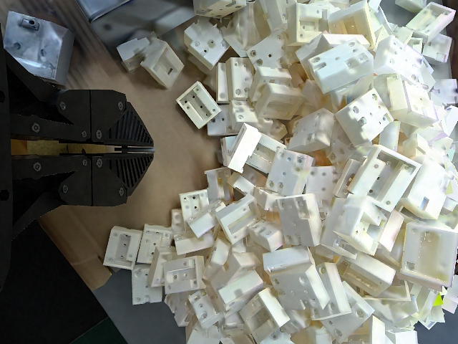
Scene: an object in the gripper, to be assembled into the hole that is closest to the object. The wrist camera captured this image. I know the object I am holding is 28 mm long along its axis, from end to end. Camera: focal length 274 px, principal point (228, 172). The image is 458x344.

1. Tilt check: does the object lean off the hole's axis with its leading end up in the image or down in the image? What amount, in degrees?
10.8 deg up
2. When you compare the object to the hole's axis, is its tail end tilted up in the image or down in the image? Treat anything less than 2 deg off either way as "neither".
down
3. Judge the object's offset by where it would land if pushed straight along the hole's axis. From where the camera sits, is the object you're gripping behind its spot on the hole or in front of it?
In front
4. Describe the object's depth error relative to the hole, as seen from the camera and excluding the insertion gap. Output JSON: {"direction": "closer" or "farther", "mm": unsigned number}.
{"direction": "closer", "mm": 3.6}
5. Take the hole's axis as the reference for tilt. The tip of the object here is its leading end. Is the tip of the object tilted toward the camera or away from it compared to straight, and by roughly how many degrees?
Toward the camera, 7.3°
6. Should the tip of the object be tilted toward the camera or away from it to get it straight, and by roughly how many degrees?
Away from the camera, 7.3°
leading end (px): (114, 149)
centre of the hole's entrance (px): (84, 154)
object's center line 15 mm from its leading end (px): (136, 149)
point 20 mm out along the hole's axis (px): (112, 150)
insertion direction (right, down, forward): [-0.98, 0.17, -0.15]
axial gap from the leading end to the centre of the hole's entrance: 22.0 mm
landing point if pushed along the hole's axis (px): (82, 154)
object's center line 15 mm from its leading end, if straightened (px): (135, 146)
